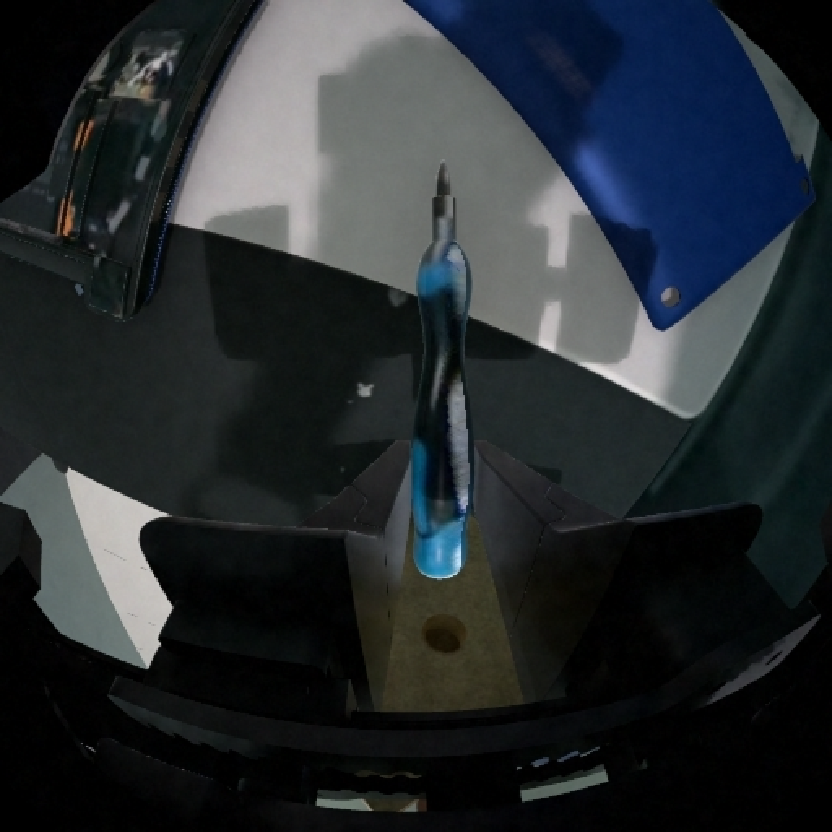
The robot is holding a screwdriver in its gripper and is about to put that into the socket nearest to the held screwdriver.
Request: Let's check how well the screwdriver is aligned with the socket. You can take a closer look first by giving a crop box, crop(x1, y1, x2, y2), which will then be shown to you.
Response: crop(240, 360, 560, 680)
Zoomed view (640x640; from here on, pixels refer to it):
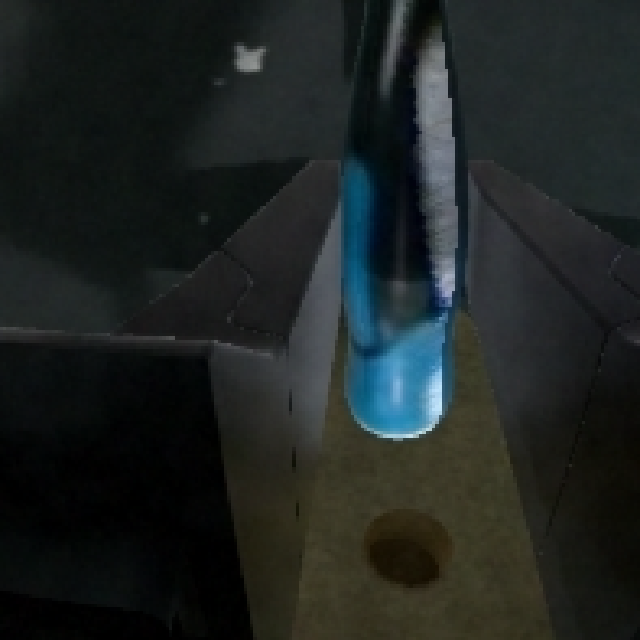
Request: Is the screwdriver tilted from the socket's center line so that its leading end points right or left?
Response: Right
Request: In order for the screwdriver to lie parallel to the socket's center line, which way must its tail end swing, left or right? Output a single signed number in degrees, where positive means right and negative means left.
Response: 10
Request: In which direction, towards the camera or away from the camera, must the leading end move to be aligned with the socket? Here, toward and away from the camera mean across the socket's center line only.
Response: Towards
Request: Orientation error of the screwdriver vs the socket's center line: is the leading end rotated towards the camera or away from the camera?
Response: Towards
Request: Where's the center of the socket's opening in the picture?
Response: (408, 547)
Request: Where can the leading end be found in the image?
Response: (397, 416)
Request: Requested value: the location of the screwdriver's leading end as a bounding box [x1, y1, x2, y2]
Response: [353, 390, 441, 444]
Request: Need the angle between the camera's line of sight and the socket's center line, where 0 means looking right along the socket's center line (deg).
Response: 29
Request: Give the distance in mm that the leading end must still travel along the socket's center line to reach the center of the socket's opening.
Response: 34.3 mm
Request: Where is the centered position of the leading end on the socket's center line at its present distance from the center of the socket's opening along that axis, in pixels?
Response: (444, 449)
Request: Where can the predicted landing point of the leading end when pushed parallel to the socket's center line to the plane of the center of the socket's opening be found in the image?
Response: (370, 518)
